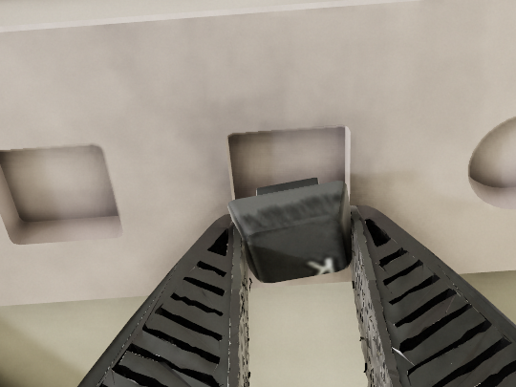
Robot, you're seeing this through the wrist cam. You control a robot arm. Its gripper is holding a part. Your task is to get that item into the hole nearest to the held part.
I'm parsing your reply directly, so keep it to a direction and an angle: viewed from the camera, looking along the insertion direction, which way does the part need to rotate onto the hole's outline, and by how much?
clockwise 8°
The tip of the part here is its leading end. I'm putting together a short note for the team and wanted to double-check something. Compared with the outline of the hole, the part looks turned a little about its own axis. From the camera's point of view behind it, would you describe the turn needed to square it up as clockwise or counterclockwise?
Clockwise
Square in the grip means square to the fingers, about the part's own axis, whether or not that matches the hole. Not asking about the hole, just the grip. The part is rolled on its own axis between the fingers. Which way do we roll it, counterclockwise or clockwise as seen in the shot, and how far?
Clockwise, 8°
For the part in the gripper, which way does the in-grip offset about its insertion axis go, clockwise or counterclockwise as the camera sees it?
counterclockwise
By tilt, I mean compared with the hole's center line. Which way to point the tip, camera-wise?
Away from the camera.
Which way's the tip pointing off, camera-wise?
Toward the camera.
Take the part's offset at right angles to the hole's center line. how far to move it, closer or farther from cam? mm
closer, 2.0 mm
